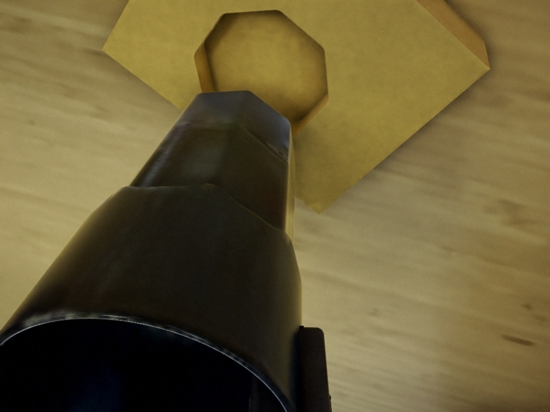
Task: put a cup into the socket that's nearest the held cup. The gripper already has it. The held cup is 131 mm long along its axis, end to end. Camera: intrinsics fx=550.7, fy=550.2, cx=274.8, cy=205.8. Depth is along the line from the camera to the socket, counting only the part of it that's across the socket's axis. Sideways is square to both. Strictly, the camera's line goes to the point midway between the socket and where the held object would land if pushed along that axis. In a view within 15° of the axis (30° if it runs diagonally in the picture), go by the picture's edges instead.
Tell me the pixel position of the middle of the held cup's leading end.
(233, 145)
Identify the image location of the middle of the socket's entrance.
(260, 78)
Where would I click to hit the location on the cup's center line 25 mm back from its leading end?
(222, 177)
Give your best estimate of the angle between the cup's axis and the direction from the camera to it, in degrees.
32
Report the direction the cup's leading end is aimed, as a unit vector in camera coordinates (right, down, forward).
[0.11, -0.60, 0.79]
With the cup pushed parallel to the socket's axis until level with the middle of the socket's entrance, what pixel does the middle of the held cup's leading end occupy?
(243, 128)
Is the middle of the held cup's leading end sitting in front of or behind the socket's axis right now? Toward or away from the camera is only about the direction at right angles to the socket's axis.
Behind
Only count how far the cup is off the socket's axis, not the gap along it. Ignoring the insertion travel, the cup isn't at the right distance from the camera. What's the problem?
It's too far from the camera.
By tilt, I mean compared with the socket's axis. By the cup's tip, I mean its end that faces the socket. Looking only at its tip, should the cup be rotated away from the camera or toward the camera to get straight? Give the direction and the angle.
Toward the camera, 4°
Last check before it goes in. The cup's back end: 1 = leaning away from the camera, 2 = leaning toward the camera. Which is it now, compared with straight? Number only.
2
